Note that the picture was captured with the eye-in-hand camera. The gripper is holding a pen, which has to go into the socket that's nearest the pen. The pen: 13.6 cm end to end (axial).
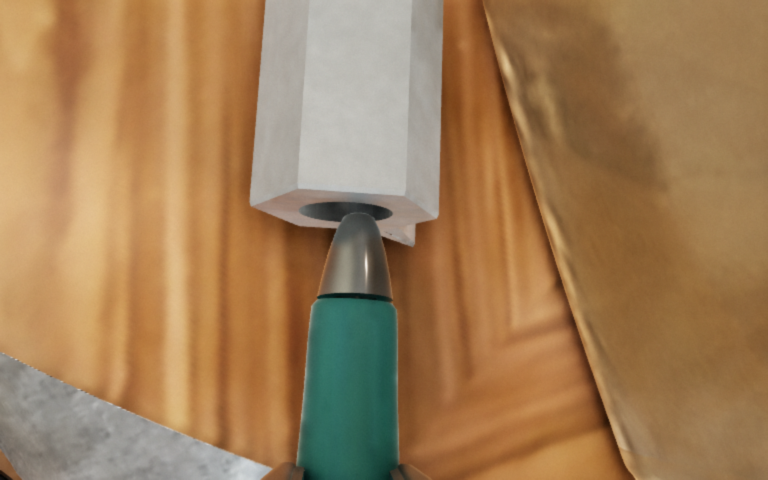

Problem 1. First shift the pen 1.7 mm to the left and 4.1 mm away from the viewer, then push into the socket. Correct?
Not yet. Swing the pen's back end 4° away from the viewer, pivoting on its leading end. Then make that move, and push it straight in.
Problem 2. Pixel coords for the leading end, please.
(358, 215)
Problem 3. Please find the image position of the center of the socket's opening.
(345, 212)
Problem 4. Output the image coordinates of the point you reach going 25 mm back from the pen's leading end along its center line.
(349, 434)
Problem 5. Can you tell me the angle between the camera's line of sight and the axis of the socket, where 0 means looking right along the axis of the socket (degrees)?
77°
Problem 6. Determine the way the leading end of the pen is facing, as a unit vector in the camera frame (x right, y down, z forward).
[0.03, -0.97, 0.25]
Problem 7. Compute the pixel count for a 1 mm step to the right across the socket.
7.9
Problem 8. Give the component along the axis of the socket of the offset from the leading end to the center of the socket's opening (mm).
1.2 mm
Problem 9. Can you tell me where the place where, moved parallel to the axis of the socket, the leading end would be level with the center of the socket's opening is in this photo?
(359, 205)
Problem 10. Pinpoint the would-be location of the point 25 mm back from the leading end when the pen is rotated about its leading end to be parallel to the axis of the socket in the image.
(348, 432)
